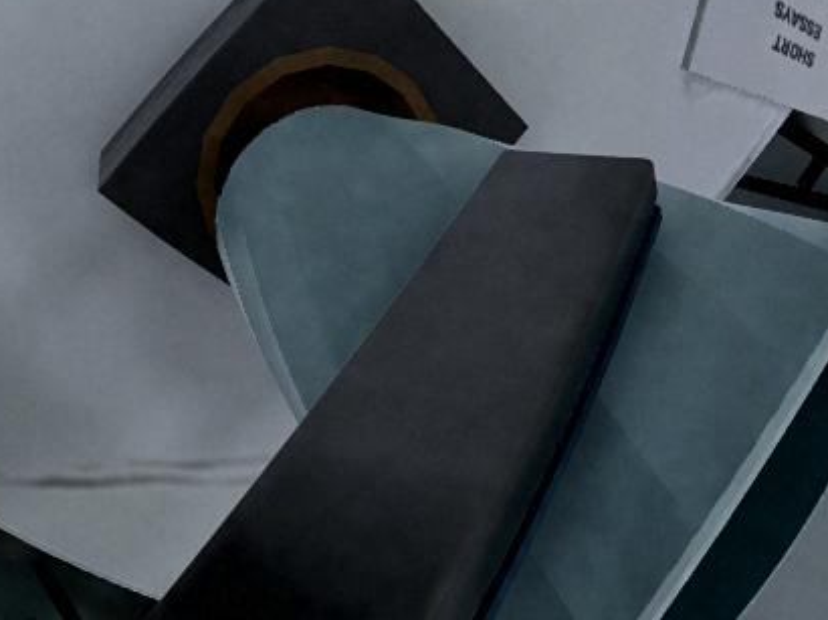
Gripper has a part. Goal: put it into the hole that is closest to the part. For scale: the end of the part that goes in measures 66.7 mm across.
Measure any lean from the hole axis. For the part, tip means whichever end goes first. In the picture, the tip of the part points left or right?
left
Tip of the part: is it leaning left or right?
Left.
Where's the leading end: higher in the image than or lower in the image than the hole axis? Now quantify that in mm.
Higher, 3.5 mm
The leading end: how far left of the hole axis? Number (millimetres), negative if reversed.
10.4
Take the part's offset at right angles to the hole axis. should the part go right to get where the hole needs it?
yes
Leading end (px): (322, 214)
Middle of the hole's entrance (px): (326, 176)
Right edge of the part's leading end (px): (415, 183)
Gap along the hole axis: 30.1 mm
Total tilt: 10°
